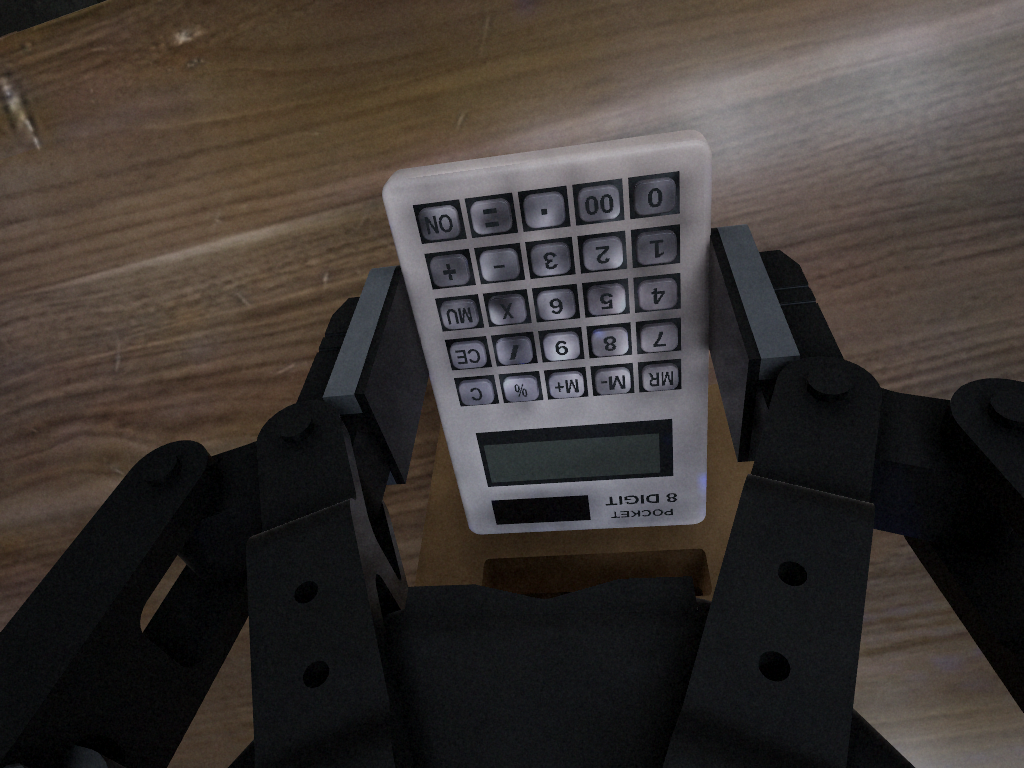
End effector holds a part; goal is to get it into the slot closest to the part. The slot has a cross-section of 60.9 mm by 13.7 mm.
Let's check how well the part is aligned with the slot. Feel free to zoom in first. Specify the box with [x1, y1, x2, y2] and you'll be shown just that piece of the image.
[270, 0, 870, 600]
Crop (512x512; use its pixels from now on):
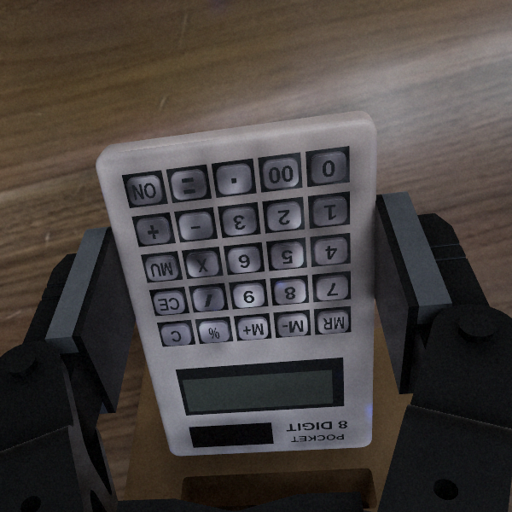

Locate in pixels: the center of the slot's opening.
(275, 491)

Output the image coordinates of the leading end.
(268, 443)

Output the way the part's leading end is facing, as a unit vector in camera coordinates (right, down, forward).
[0.15, 0.82, 0.55]

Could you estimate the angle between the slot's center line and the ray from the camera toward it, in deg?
29

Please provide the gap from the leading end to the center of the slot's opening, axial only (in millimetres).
28

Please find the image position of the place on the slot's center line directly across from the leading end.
(267, 442)

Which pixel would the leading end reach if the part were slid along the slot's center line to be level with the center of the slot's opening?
(276, 492)

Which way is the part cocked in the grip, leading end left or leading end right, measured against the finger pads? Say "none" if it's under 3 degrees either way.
none

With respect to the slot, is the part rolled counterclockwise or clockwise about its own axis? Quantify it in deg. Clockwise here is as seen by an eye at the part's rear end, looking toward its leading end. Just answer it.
0 degrees

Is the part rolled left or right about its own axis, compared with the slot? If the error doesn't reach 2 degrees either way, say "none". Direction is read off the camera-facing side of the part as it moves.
none

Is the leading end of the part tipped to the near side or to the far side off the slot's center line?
Near side

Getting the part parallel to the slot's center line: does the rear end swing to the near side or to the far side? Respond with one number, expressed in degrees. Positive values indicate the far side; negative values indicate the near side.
-11

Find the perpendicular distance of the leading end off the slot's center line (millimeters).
0
